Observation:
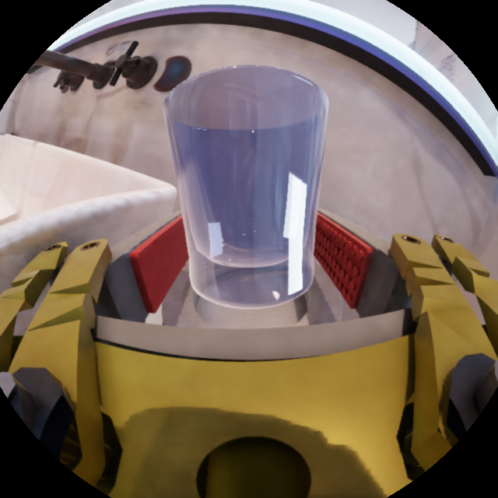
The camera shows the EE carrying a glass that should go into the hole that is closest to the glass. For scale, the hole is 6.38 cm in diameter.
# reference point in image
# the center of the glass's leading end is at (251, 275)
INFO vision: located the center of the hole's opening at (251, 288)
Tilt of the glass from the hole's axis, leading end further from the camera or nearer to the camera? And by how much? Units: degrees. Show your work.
If it were straight, the glass would be seen about 51° from end-on
It's seen about 64° from end-on
Its rear end leans 64 - 51 = 13° further from the camera, so its leading end points nearer to the camera
=> nearer, 13 degrees

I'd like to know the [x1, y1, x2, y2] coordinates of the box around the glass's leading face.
[191, 255, 312, 311]

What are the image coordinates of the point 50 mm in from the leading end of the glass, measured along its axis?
(248, 175)

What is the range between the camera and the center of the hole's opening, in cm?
10.6 cm

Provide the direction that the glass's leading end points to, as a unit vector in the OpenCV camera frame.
[0.03, 0.95, 0.31]

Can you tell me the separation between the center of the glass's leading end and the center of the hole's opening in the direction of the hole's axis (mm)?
8.1 mm

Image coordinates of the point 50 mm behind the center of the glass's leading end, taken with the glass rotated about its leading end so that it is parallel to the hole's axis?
(249, 176)

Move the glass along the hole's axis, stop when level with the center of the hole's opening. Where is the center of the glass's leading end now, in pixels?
(251, 287)

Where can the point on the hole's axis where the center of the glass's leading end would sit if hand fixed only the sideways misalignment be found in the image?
(251, 277)
